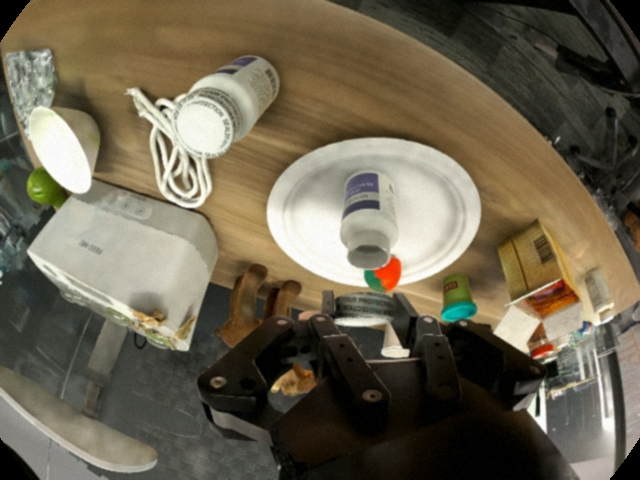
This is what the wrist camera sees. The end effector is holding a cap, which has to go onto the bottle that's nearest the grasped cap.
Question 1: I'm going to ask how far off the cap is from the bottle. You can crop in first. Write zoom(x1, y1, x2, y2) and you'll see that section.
zoom(290, 210, 430, 350)
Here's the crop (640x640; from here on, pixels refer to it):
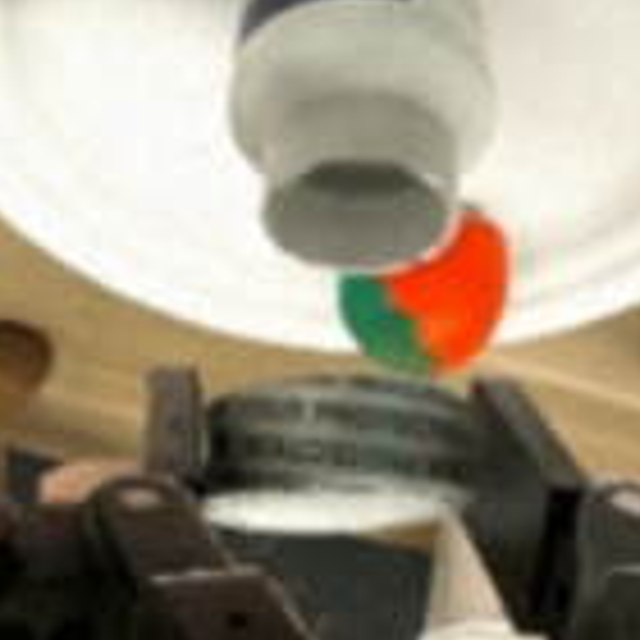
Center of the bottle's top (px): (360, 220)
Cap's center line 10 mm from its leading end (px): (334, 476)
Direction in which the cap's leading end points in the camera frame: [0.03, -0.89, 0.46]
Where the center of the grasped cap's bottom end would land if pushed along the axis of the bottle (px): (342, 218)
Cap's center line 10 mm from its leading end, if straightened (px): (329, 471)
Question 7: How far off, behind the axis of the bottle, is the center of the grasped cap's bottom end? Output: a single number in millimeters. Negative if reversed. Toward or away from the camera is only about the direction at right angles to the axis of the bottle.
-0.5
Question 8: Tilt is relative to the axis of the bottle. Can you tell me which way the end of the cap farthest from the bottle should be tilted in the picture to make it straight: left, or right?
Left
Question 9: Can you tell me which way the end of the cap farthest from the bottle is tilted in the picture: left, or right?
Right
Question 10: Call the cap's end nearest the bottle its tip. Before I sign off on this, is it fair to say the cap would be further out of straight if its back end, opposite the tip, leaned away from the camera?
Yes
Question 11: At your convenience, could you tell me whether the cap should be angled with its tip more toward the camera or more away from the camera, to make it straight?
Away
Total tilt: 13°
